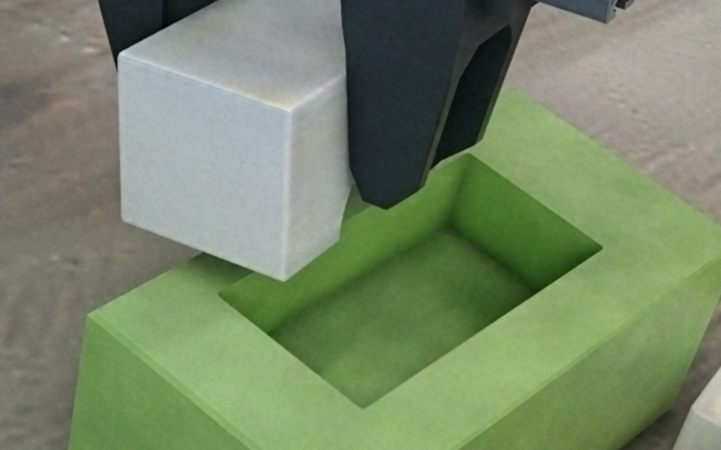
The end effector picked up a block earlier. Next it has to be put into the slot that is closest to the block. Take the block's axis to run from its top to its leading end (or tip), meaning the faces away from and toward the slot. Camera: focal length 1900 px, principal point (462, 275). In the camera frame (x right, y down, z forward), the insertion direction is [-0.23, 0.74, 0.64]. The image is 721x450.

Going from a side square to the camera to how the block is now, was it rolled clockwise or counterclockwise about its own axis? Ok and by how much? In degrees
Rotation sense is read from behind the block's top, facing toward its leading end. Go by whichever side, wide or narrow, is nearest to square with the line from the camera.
clockwise, 32 degrees
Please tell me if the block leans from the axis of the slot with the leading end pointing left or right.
right
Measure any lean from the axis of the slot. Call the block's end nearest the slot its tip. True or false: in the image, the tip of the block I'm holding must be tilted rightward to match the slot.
False
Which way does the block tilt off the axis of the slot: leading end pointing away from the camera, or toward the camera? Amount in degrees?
toward, 8 degrees
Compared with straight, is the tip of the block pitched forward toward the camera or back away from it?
The tip is pitched forward toward the camera.
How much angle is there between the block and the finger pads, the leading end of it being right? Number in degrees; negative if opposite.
2
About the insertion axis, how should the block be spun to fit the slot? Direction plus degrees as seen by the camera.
CW 9°
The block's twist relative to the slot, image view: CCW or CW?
CCW
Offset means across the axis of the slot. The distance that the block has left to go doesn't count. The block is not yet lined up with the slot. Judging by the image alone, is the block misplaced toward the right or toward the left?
Toward the left
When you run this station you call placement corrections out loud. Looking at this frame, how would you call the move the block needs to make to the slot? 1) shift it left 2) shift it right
2
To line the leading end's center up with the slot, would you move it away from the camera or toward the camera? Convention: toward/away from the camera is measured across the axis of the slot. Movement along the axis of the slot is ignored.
toward
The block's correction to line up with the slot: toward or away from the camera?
Toward
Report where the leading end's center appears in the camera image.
(311, 175)
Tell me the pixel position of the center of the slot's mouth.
(419, 269)
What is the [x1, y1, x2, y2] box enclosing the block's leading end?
[119, 84, 483, 285]
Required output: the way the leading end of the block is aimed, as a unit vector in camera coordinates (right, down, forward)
[-0.08, 0.85, 0.52]
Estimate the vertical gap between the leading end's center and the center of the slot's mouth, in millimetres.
6 mm
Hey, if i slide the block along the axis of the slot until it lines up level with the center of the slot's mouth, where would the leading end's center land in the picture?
(305, 203)
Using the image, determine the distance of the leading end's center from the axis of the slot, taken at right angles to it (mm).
23 mm
